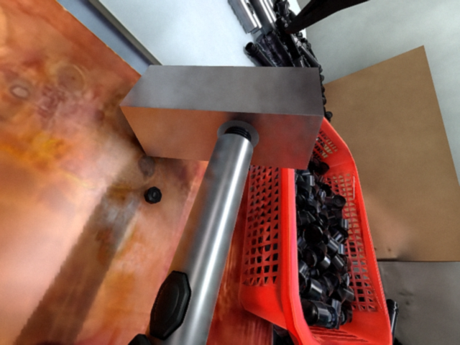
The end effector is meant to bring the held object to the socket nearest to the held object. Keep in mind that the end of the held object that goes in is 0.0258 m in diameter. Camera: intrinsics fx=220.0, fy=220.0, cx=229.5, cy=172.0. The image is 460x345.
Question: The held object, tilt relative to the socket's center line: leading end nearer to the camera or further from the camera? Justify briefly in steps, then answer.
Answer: Leading end at [238, 134]
50 mm back along its center line: [219, 196]
If it were straight, that would be at [225, 194]
The difference has a component of 2.9 px further from the camera
At about 0.86 px/mm, that's 2.9 / 0.86 = 3.4 mm
Its rear end leans asin(3.4 / 50) = 4° that way, so its leading end points nearer to the camera
Answer: Nearer
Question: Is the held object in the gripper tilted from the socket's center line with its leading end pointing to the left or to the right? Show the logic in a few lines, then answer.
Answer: Leading end at [238, 134]
50 mm back along its center line: [219, 196]
If it were straight, that would be at [225, 194]
The difference has a component of 5.3 px to the left
At about 1.72 px/mm, that's 5.3 / 1.72 = 3.1 mm
Its rear end leans asin(3.1 / 50) = 4° that way, so its leading end points to the right
Answer: Right
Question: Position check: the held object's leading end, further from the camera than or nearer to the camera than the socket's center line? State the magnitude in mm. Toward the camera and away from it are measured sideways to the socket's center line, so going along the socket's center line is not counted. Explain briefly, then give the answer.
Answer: Leading end at [238, 134], socket at [237, 137]
Gap along the axis ≈ 3.0 mm
Pushed straight in, it lands at [238, 132]
Its miss has a component of 5.2 px nearer to the camera
Scale that way ≈ 1.01 px/mm
Offset = 5.2 / 1.01 = 5.1 mm
Answer: Nearer, 5.1 mm
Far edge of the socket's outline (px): [234, 150]
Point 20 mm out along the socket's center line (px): [233, 157]
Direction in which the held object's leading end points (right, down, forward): [0.24, -0.81, 0.53]
